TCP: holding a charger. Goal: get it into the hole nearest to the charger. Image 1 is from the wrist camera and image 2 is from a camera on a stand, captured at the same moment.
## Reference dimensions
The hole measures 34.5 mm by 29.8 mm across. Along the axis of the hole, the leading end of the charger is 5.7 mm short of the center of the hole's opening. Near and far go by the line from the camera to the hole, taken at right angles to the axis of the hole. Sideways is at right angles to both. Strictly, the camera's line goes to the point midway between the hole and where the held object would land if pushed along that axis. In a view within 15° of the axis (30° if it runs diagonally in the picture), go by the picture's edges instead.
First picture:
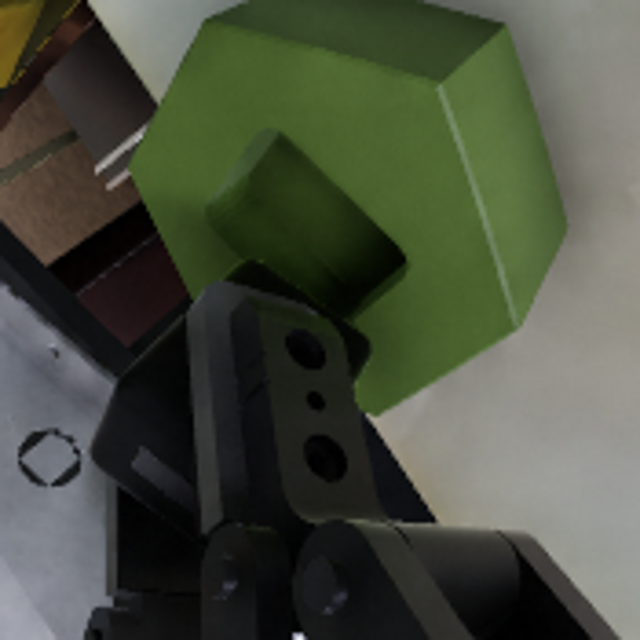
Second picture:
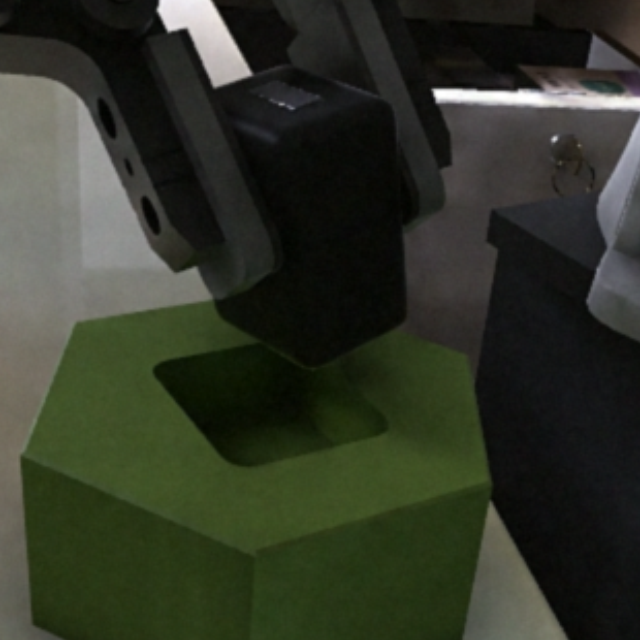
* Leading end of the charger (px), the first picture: (289, 334)
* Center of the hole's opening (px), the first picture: (299, 238)
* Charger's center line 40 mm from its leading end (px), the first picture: (176, 474)
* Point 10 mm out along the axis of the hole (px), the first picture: (267, 268)
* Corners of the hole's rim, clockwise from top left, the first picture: (267, 117), (418, 266), (325, 342), (198, 216)
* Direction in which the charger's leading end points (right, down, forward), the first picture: [0.46, -0.42, 0.78]
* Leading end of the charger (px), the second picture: (313, 324)
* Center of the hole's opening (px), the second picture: (270, 396)
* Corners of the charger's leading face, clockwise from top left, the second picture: (215, 321), (314, 275), (412, 326), (312, 379)
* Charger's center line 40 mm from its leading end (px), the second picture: (286, 106)
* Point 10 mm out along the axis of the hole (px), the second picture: (273, 345)
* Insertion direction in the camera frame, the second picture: [-0.14, 0.83, 0.54]
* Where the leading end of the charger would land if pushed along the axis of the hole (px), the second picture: (310, 351)
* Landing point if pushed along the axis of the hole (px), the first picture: (304, 317)
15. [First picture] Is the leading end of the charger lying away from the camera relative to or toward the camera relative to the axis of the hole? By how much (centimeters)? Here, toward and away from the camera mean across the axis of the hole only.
Away, 1.39 cm
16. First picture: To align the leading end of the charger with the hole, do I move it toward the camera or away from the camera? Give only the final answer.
Toward
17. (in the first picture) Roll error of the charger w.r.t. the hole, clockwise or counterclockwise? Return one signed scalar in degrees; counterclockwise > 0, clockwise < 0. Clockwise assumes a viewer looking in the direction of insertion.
10
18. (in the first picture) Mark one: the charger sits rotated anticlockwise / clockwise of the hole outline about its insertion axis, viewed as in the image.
anticlockwise
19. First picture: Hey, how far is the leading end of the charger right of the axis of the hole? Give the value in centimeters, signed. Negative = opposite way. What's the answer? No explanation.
1.09
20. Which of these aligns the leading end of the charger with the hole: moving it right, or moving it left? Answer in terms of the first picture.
Left
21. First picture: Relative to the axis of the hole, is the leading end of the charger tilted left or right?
Left
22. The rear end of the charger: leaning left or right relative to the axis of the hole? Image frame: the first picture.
Right
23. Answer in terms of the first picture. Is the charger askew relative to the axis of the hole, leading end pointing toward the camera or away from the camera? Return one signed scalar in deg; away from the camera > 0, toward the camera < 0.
10
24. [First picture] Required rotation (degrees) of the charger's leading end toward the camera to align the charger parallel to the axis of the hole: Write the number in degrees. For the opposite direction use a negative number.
10
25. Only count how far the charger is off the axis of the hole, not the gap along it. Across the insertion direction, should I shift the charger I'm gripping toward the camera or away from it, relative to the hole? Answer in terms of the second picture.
I should shift it toward the camera.
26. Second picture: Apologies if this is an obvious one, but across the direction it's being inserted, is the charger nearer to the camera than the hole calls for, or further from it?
further
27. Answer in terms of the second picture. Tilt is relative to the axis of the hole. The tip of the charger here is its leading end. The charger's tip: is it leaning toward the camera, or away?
away
